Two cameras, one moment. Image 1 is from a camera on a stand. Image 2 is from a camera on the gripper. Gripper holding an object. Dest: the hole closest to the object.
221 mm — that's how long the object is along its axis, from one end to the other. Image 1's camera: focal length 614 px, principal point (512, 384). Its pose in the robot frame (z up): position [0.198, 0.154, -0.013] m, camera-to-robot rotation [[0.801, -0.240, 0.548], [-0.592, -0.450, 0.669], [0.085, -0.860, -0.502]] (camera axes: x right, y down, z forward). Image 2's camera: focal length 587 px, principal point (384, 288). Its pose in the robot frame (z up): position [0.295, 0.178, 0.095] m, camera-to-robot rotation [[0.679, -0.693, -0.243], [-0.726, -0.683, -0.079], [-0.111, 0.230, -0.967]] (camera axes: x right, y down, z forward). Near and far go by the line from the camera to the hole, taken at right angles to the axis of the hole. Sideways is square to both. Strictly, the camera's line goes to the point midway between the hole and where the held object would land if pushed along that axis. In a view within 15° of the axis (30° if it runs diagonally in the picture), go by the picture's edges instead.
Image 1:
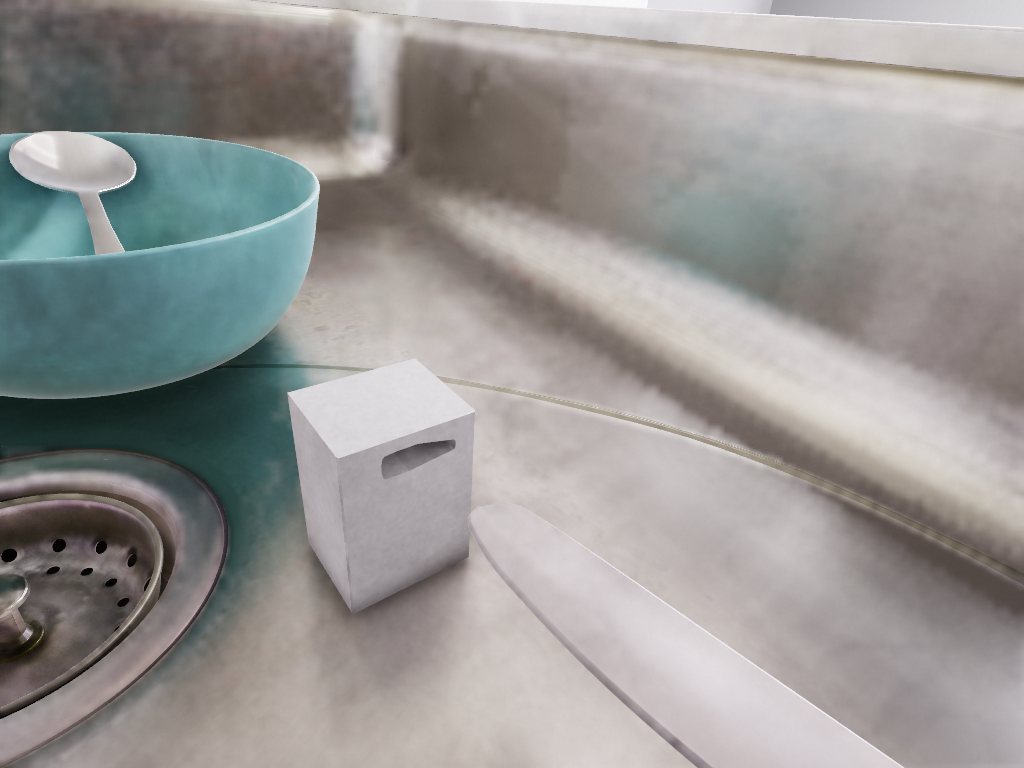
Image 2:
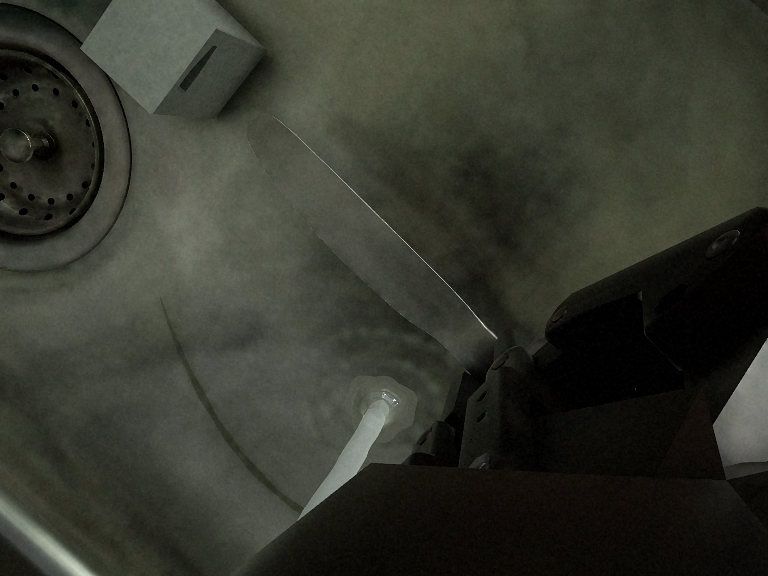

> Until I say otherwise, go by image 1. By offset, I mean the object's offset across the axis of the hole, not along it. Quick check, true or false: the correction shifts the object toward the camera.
False

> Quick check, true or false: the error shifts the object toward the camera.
True

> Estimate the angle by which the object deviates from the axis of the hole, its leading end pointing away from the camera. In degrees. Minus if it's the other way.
9

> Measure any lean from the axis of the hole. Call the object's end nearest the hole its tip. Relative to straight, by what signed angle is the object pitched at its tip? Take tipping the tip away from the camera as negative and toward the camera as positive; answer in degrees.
-9°

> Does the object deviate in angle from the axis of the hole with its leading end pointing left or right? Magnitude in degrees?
7° left

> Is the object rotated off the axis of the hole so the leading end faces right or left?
left
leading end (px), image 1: (479, 507)
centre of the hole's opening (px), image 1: (419, 455)
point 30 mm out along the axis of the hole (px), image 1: (492, 533)
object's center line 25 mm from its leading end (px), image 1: (559, 567)
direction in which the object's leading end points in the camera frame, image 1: [-0.61, -0.28, 0.75]
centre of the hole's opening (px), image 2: (196, 69)
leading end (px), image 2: (250, 120)
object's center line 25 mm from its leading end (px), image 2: (302, 173)
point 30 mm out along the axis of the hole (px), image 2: (264, 133)
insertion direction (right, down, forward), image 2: [-0.73, -0.68, -0.08]
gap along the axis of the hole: 24.4 mm
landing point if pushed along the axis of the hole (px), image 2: (194, 67)
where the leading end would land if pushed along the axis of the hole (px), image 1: (421, 446)

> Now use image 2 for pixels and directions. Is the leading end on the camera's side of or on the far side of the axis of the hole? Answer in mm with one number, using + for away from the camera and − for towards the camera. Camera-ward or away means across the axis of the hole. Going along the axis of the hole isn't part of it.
-2.3

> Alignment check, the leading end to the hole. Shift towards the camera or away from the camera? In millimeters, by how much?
2.3 mm away
